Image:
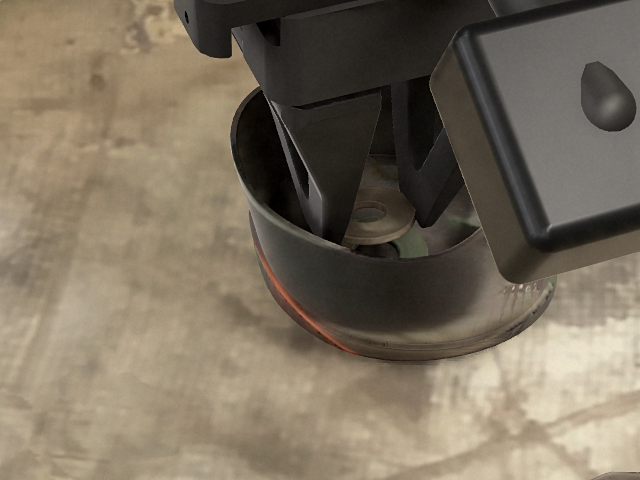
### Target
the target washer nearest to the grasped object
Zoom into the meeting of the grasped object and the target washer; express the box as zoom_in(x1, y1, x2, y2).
zoom_in(210, 160, 460, 410)
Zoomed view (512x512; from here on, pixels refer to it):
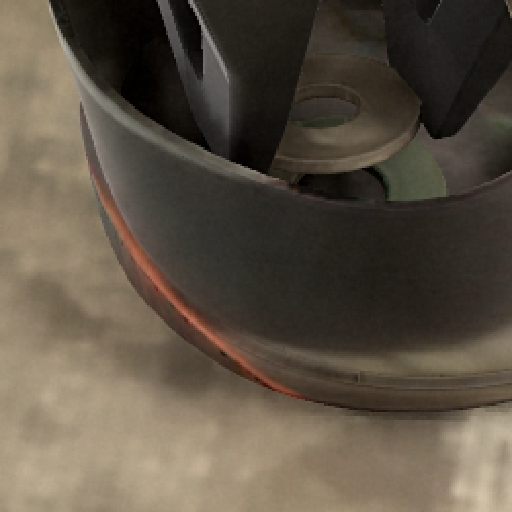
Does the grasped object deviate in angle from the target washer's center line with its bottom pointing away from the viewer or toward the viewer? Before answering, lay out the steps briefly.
Bottom at [323, 119]
10 mm back along its center line: [319, 48]
If it were straight, that would be at [325, 58]
The difference has a component of 10.5 px away from the viewer
At about 5.79 px/mm, that's 10.5 / 5.79 = 1.8 mm
Its back end leans asin(1.8 / 10) = 10° that way, so its bottom points toward the viewer
Final answer: Toward
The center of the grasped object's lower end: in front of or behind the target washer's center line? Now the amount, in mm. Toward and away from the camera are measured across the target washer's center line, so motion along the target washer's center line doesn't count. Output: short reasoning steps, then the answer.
Bottom at [323, 119], target washer at [339, 188]
Gap along the axis ≈ 14.9 mm
Pushed straight on, it lands at [319, 207]
Its miss has a component of 19.4 px toward the viewer
Scale that way ≈ 5.79 px/mm
Offset = 19.4 / 5.79 = 3.4 mm
Final answer: In front, 3.4 mm
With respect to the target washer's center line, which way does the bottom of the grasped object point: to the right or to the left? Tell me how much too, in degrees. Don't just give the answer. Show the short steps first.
Bottom at [323, 119]
10 mm back along its center line: [319, 48]
If it were straight, that would be at [325, 58]
The difference has a component of 6.1 px to the left
At about 8.52 px/mm, that's 6.1 / 8.52 = 0.7 mm
Its back end leans asin(0.7 / 10) = 4° that way, so its bottom points to the right
Final answer: Right, 4°
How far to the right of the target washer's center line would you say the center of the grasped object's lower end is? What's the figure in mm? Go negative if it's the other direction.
-2.3
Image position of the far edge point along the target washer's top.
[342, 114]
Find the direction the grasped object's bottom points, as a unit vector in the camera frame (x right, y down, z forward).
[0.06, 0.83, 0.56]
